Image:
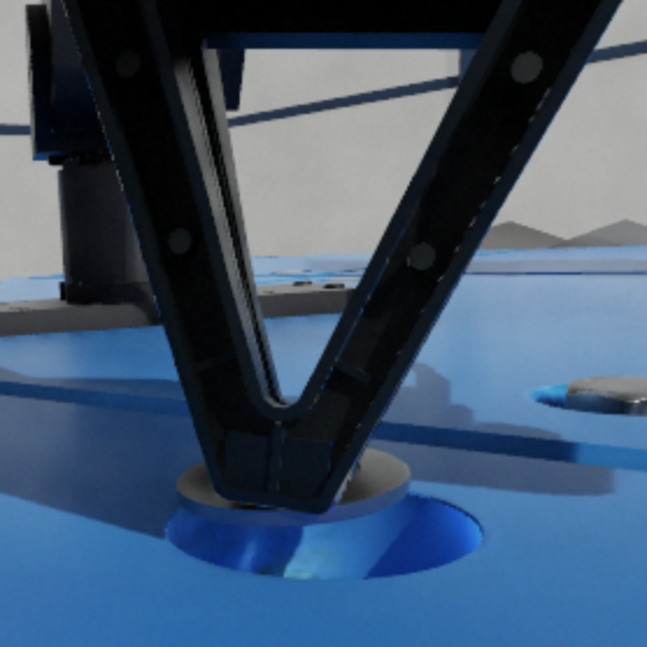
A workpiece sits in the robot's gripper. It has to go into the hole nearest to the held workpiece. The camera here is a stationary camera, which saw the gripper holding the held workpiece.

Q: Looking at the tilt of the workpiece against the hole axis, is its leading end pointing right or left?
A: right
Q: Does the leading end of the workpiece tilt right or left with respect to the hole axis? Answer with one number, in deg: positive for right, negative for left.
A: 3.1
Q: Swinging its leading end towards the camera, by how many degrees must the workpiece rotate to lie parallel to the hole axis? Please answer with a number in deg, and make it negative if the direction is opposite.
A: 0.7
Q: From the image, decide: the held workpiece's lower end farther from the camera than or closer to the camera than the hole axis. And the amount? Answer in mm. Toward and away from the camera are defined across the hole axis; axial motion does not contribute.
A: 1 mm farther
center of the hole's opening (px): [319, 523]
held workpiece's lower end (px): [291, 490]
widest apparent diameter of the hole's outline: 317 px
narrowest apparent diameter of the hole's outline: 96 px
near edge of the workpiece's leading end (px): [289, 527]
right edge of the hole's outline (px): [482, 525]
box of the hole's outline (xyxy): [165, 482, 482, 578]
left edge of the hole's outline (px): [166, 521]
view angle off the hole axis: 72.0°
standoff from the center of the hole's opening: 4 mm
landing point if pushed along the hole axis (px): [291, 520]
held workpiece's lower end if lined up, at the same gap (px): [319, 492]
